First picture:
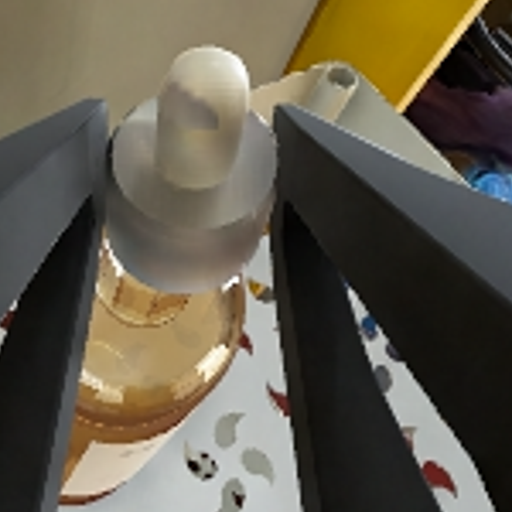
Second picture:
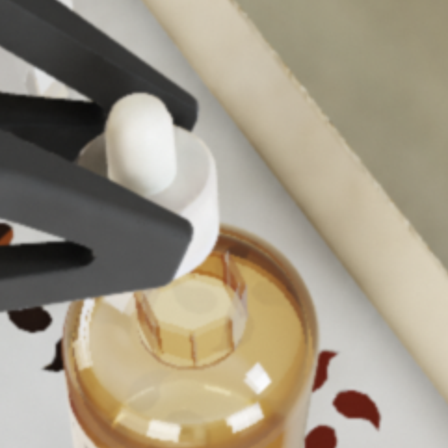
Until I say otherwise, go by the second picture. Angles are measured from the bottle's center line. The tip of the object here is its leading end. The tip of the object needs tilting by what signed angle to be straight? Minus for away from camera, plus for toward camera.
-11°

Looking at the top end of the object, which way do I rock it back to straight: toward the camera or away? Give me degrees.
Toward the camera, 11°

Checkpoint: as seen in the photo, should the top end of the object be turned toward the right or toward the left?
right

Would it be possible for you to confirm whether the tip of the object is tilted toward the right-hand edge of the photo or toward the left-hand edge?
It is tilted toward the right-hand edge.

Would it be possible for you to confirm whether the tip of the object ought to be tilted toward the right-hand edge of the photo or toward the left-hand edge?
It ought to be tilted toward the left-hand edge.

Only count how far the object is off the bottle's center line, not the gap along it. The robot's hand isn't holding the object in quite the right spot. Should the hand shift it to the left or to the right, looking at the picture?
It should shift it to the right.

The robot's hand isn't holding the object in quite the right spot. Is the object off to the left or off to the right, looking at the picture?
It's off to the left.

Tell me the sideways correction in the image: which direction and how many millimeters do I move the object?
Right, 6.4 mm
